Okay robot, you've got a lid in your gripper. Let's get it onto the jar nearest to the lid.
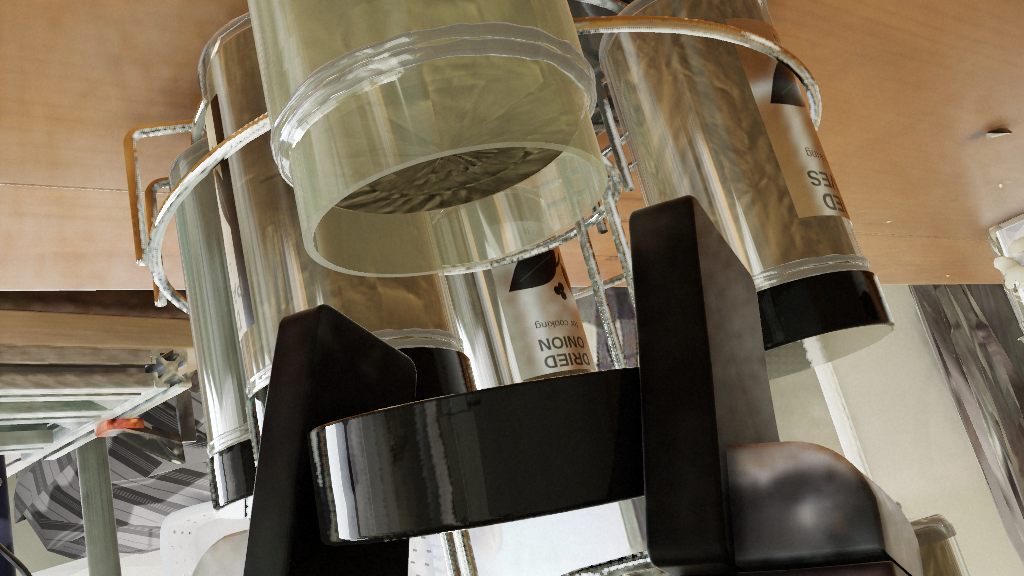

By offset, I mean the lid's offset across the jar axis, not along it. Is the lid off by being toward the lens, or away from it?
Toward the lens, 5.1 mm.

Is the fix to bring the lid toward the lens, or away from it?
Away from the lens, 5.1 mm.

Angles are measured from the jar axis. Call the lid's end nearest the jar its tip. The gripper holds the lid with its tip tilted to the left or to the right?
The tip is tilted to the right.

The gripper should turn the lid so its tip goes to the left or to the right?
So the tip goes to the left.

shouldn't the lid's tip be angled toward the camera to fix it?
no

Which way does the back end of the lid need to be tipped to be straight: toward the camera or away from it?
The back end needs to be tipped toward the camera.

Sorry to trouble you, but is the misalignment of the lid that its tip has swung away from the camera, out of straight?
No
